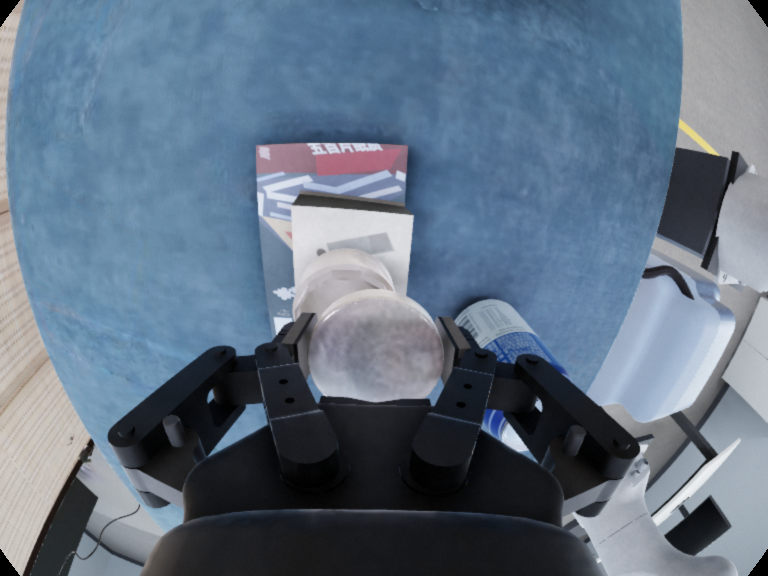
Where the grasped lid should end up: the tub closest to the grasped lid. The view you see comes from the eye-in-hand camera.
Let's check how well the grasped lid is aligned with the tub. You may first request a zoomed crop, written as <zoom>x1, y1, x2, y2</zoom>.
<zoom>210, 180, 520, 490</zoom>
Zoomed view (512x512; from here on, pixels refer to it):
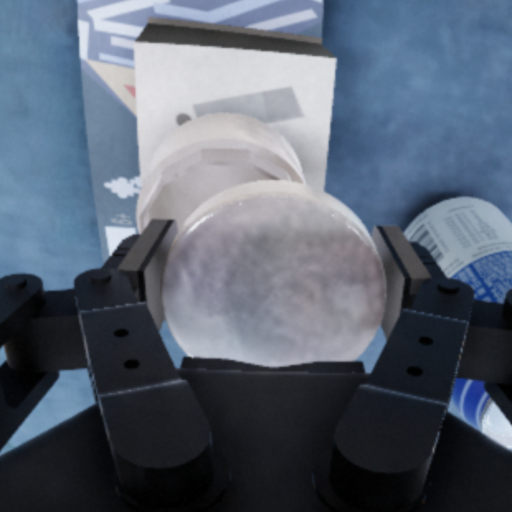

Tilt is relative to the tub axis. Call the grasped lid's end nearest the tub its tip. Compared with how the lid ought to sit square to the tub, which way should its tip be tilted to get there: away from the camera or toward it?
Toward it

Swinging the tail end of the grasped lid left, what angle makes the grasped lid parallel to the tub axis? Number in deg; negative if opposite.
-4.5

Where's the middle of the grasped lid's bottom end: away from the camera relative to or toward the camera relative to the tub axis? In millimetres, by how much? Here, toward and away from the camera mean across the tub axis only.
away, 3.0 mm

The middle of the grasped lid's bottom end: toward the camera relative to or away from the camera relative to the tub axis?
away

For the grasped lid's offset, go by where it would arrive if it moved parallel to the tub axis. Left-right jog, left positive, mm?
13.6 mm

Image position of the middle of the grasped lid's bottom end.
(273, 280)

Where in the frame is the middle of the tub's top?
(223, 238)

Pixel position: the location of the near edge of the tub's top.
(218, 158)

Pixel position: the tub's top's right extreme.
(310, 234)

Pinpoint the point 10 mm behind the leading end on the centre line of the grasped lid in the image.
(273, 298)

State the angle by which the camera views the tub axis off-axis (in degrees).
31.6°

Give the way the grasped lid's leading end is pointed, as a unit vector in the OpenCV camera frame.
[-0.01, -0.28, 0.96]

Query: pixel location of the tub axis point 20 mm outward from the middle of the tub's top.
(223, 277)

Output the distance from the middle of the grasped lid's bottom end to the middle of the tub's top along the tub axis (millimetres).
18.5 mm

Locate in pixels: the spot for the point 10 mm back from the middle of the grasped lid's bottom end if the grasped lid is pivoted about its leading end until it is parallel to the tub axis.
(276, 303)

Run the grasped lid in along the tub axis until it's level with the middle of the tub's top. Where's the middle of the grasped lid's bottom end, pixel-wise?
(269, 245)
